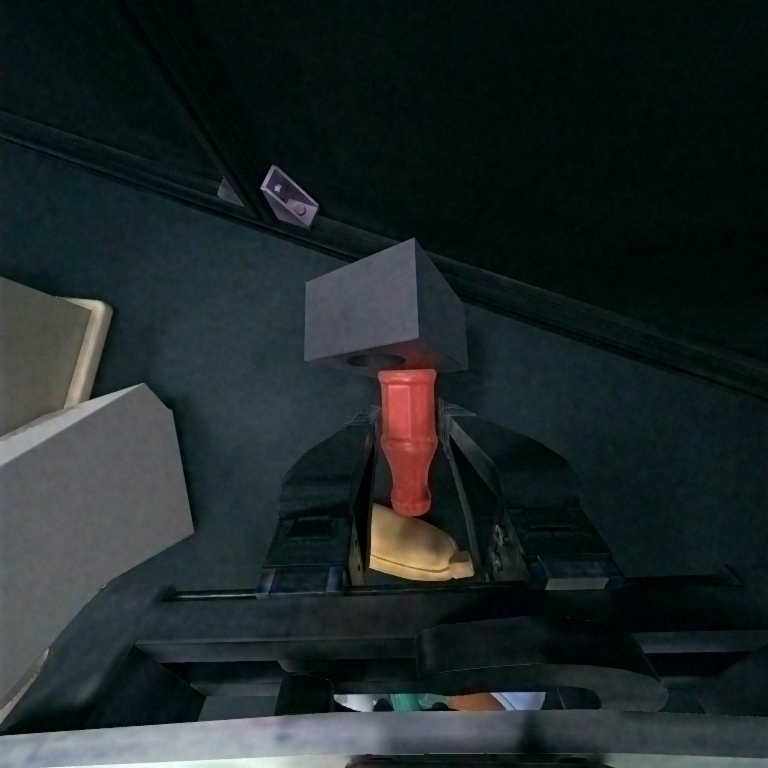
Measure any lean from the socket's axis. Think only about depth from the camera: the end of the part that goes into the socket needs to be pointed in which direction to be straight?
Away from the camera
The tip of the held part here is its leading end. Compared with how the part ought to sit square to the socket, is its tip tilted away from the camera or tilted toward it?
Toward it
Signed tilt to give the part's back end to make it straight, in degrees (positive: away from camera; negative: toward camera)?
-12°
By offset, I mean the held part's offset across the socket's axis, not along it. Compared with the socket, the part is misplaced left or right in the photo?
Right
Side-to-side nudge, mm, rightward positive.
-16.1 mm
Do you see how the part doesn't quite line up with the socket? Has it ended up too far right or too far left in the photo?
It's ended up too far right.
